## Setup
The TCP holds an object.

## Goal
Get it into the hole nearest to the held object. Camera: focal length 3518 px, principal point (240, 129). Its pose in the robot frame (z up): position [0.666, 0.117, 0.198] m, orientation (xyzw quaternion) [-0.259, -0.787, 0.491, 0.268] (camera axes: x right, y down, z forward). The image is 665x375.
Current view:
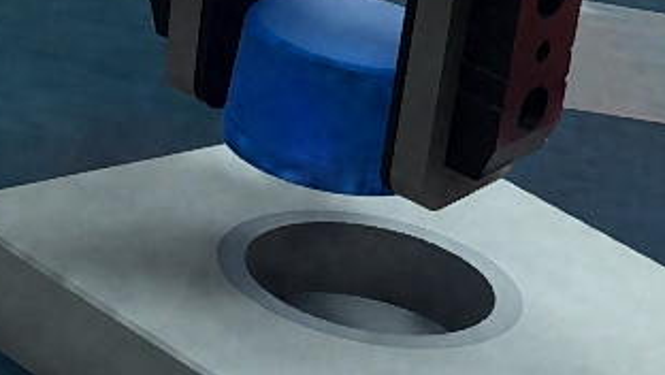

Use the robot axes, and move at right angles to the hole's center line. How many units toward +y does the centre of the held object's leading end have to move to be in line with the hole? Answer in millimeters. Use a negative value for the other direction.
11.8
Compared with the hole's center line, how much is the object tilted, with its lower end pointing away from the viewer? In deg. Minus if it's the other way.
0
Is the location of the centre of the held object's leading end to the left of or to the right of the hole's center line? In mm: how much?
left, 7.8 mm
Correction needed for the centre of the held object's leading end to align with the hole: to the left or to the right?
right
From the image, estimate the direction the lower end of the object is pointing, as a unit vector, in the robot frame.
[0.01, 0.00, -1.00]
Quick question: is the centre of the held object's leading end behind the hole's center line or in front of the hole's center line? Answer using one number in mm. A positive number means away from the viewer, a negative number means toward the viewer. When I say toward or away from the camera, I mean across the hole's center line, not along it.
8.9
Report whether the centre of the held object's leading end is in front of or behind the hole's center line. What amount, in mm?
behind, 8.9 mm
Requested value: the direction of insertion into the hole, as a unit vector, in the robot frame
[0.00, 0.00, -1.00]
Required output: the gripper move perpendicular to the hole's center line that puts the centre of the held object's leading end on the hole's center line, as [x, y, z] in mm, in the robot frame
[1.6, 11.8, 0.0]
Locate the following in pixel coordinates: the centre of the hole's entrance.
(370, 276)
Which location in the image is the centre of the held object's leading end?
(332, 151)
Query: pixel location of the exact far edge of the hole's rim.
(378, 227)
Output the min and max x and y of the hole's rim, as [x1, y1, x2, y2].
[244, 221, 495, 335]
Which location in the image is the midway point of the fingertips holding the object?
(345, 84)
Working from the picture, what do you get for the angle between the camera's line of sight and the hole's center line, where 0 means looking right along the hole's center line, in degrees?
66 deg
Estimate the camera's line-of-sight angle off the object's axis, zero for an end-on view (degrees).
68 deg
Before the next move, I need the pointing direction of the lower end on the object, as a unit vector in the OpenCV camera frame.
[-0.18, 0.91, 0.37]
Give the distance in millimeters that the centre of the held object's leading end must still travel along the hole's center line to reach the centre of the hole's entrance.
12.4 mm
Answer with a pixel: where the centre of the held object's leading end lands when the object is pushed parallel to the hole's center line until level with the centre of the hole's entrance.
(316, 237)
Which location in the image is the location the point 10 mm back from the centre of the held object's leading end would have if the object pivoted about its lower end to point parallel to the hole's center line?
(346, 80)
